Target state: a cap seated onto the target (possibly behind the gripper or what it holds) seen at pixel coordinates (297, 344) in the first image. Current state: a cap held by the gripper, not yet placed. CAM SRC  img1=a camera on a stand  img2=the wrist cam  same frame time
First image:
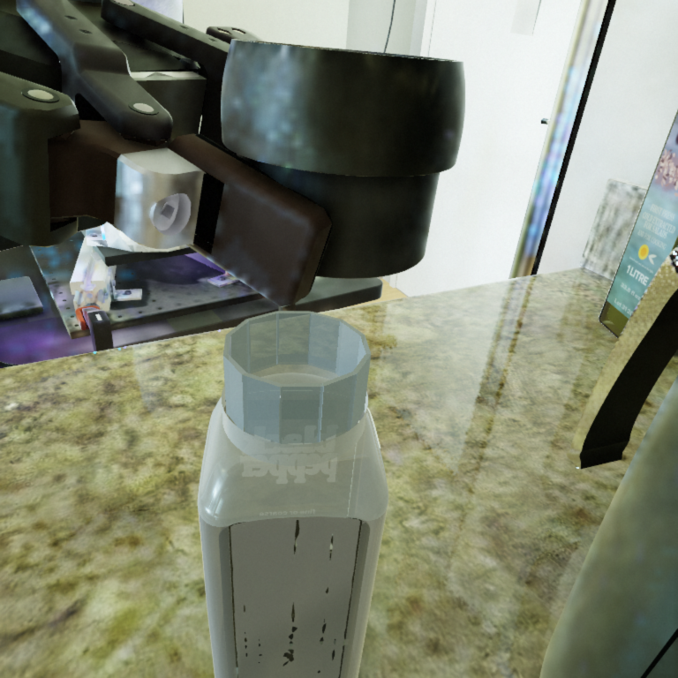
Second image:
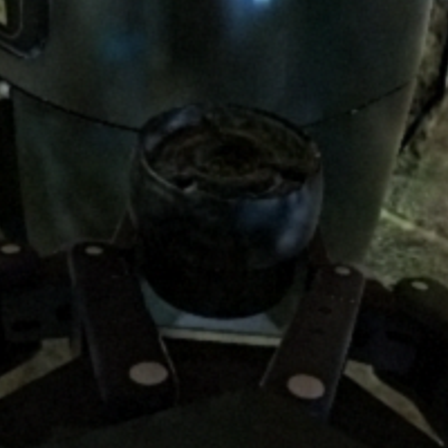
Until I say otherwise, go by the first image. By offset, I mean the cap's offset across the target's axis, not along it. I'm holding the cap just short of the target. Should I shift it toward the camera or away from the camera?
I should shift it toward the camera.
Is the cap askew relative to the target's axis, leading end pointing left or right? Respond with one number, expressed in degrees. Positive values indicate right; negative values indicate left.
-1
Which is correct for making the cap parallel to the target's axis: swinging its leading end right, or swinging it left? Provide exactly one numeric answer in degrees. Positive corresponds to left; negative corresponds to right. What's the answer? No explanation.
-1
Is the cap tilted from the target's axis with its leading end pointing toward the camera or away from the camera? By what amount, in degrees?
0°
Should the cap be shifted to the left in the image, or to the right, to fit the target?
It should be shifted to the left.
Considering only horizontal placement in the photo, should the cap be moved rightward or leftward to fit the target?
It should be moved leftward.
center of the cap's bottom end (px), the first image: (332, 241)
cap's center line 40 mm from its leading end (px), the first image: (346, 62)
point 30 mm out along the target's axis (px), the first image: (301, 241)
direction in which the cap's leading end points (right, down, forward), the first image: [-0.08, 0.86, 0.50]
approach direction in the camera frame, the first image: [-0.07, 0.86, 0.51]
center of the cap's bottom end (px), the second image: (219, 266)
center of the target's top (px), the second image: (226, 344)
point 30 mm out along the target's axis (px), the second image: (235, 281)
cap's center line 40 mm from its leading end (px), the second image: (230, 154)
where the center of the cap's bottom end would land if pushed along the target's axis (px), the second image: (212, 330)
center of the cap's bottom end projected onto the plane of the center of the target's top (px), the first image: (325, 343)
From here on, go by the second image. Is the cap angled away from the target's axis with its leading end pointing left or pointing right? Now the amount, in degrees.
right, 1°
